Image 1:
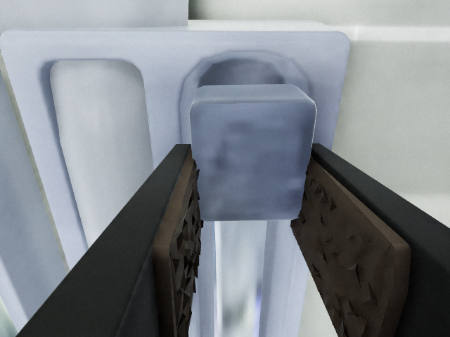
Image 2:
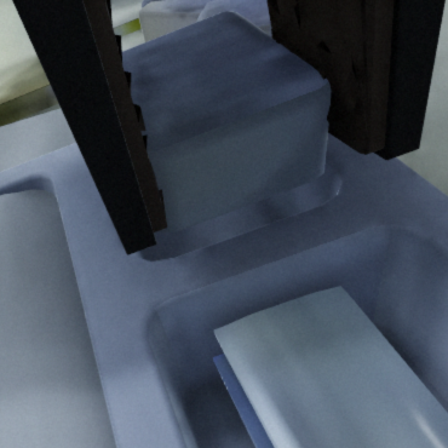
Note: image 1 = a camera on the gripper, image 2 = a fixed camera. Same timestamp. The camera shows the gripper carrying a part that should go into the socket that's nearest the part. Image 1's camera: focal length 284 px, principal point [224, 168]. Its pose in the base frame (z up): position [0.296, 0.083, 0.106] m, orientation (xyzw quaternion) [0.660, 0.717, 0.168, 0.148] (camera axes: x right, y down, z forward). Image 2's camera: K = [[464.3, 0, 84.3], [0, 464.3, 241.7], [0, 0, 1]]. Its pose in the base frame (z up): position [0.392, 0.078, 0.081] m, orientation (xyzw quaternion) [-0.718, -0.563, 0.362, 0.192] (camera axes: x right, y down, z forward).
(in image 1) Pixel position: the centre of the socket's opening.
[244, 131]
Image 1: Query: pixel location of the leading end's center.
[245, 140]
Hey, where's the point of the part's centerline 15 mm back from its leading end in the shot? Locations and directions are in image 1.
[250, 164]
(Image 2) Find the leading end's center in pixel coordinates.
[204, 158]
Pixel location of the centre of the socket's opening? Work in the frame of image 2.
[203, 169]
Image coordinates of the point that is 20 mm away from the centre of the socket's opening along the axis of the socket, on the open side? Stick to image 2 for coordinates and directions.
[186, 69]
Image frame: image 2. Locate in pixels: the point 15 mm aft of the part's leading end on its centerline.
[194, 83]
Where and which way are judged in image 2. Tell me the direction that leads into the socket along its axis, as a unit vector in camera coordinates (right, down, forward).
[0.30, 0.68, 0.66]
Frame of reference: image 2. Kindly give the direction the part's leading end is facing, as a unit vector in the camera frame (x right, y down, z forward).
[0.29, 0.66, 0.70]
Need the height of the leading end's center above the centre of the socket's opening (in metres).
0.003 m
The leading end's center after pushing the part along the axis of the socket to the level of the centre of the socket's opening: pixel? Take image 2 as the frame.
[207, 173]
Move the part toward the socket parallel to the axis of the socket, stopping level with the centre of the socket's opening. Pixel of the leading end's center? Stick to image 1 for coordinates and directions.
[244, 136]
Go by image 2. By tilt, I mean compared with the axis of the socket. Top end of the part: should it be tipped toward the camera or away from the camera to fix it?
away
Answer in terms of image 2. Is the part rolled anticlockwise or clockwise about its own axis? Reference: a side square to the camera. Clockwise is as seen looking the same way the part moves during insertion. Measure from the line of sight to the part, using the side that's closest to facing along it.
Anticlockwise
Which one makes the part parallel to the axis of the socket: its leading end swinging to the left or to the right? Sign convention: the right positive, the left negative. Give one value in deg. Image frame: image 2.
1.2
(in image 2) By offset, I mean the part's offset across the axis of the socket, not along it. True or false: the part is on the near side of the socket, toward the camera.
True
